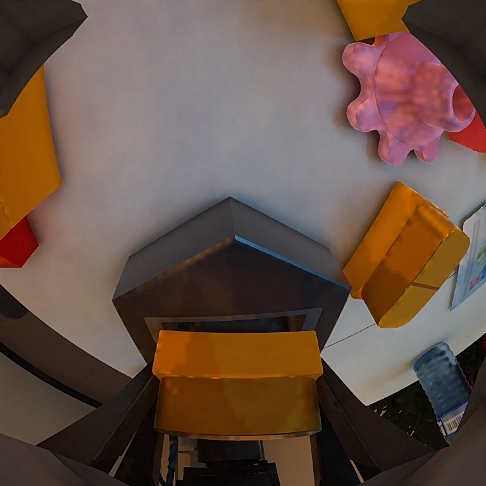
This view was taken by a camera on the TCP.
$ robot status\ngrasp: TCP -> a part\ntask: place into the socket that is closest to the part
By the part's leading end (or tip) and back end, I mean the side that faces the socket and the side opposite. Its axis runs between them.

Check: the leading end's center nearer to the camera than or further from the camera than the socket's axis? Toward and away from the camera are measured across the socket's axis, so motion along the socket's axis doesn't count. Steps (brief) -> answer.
Leading end at (237, 349), socket at (235, 340)
Gap along the axis ≈ 7.3 mm
Pushed straight in, it lands at (236, 335)
Its miss has a component of 4.4 px nearer to the camera
Scale that way ≈ 1.13 px/mm
Offset = 4.4 / 1.13 = 3.9 mm
Final answer: Nearer

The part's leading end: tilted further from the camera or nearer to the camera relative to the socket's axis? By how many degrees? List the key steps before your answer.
If it were straight, the part would be seen about 60° from end-on
It's seen about 65° from end-on
Its back end leans 65 - 60 = 5° further from the camera, so its leading end points nearer to the camera
Final answer: 5° nearer

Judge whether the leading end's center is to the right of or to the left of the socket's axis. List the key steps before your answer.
Leading end at (237, 349), socket at (235, 340)
Gap along the axis ≈ 7.3 mm
Pushed straight in, it lands at (236, 335)
Its miss has a component of 1.8 px to the right
Scale that way ≈ 2.17 px/mm
Offset = 1.8 / 2.17 = 0.8 mm
Final answer: Right

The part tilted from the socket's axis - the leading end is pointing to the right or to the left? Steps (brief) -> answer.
Leading end at (237, 349)
30 mm back along its center line: (237, 415)
If it were straight, that would be at (244, 414)
The difference has a component of 7.5 px to the left
At about 2.66 px/mm, that's 7.5 / 2.66 = 2.8 mm
Its back end leans asin(2.8 / 30) = 5° that way, so its leading end points to the right
Final answer: Right
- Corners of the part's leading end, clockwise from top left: (159, 329), (316, 329), (300, 359), (175, 359)
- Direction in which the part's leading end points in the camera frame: [-0.01, -0.64, 0.77]
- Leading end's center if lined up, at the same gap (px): (236, 353)
